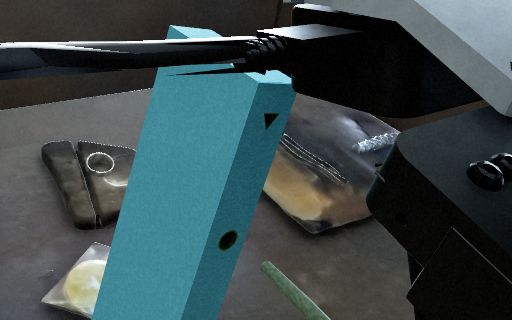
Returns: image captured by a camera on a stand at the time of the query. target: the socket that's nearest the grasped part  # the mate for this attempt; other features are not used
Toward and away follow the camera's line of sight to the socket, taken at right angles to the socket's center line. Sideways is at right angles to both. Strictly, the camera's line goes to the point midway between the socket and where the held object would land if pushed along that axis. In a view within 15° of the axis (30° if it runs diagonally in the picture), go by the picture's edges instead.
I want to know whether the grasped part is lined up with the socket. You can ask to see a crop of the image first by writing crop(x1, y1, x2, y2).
crop(180, 200, 300, 320)
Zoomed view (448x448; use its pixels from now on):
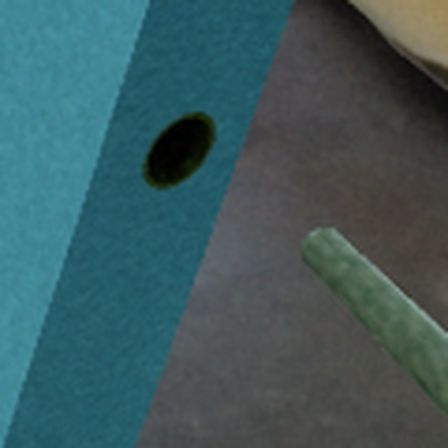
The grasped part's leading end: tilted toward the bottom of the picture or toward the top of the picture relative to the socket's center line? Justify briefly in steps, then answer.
Leading end at [311, 239]
10 mm back along its center line: [381, 308]
If it were straight, that would be at [384, 304]
The difference has a component of 5.2 px toward the bottom of the picture
At about 11.44 px/mm, that's 5.2 / 11.44 = 0.5 mm
Its tail end leans asin(0.5 / 10) = 3° that way, so its leading end points toward the top of the picture
Answer: Up
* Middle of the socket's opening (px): [179, 150]
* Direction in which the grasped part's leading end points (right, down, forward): [-0.61, -0.52, 0.60]
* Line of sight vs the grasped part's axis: 60 deg
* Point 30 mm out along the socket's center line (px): [387, 340]
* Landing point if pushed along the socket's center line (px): [195, 134]
